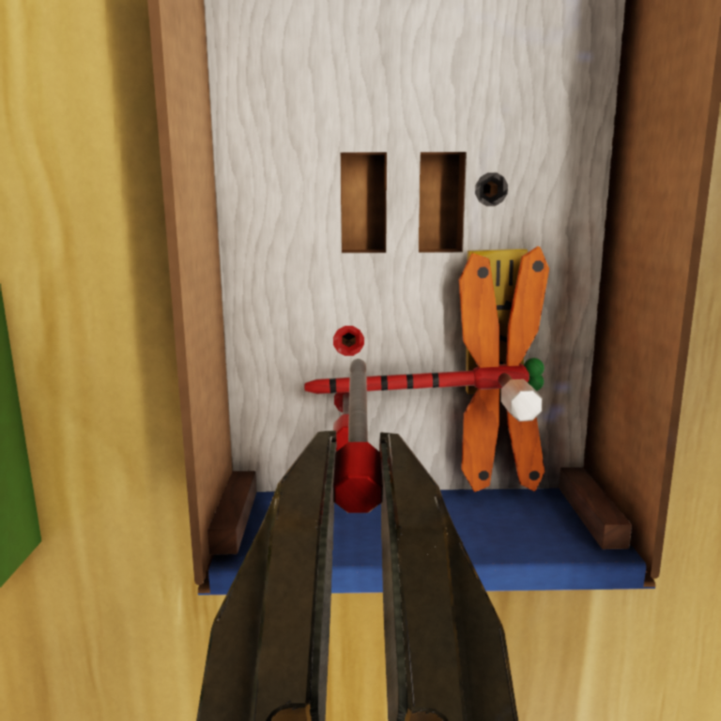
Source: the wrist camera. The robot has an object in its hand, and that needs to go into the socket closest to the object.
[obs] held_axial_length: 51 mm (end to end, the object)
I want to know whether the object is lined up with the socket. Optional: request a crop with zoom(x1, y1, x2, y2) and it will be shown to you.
zoom(250, 250, 440, 440)
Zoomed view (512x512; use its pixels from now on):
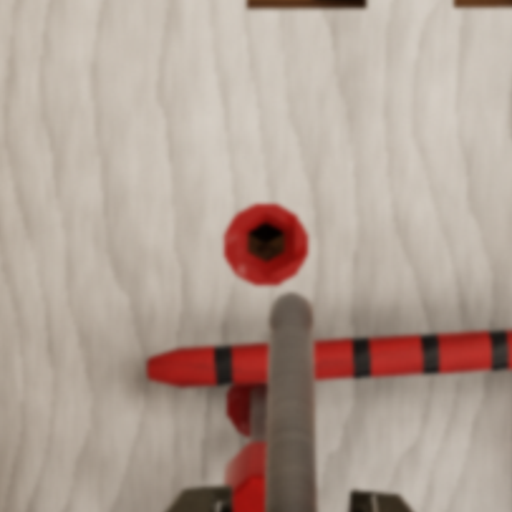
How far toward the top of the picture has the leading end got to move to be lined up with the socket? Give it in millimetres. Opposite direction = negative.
-5.4
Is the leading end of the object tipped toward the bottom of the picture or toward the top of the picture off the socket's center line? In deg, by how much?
up, 14°
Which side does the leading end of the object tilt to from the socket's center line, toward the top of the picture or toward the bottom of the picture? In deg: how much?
up, 14°
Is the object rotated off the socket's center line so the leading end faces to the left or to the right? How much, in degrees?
right, 1°
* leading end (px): (291, 298)
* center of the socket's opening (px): (266, 245)
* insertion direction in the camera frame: [-0.02, -0.25, 0.97]
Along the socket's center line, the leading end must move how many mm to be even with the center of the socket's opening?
Hard to tell when looking along the axis: about 27 to 49 mm. A side view would help.
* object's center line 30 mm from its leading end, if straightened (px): (296, 398)
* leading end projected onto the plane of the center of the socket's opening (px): (286, 200)
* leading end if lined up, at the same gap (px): (265, 354)
